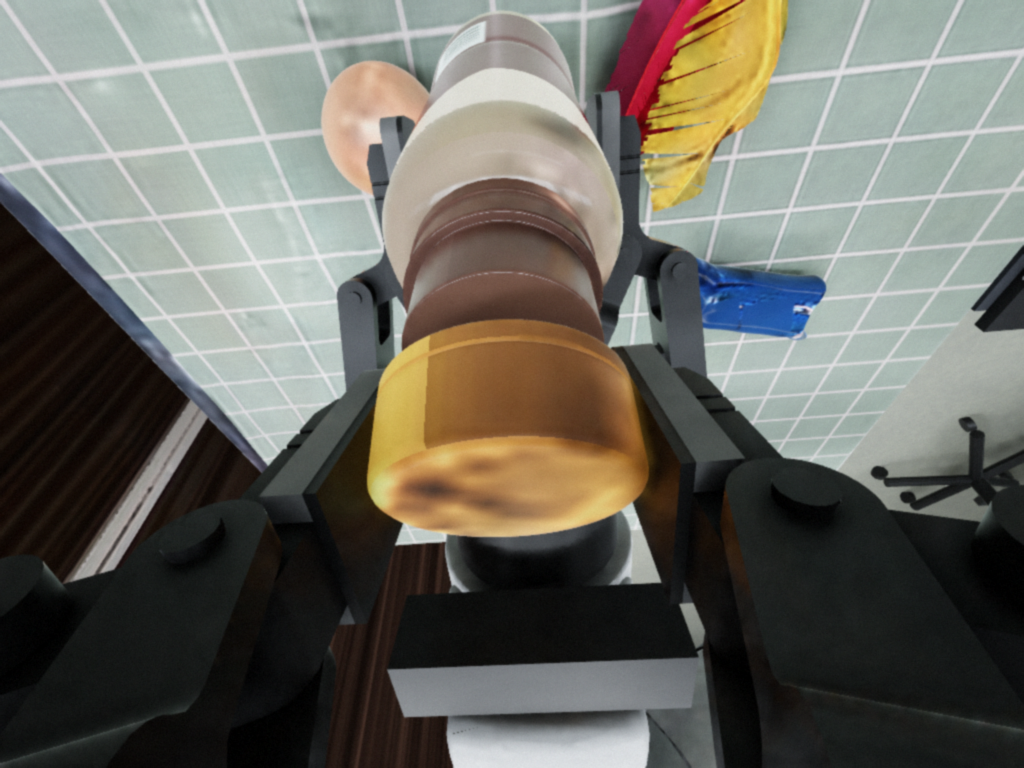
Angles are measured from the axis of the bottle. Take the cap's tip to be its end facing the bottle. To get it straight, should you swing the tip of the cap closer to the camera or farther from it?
farther
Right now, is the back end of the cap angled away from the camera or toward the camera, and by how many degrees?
Away from the camera, 9.2 degrees
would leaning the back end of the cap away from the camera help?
no
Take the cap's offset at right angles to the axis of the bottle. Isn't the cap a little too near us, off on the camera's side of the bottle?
No
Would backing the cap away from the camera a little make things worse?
Yes
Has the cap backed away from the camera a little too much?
Yes
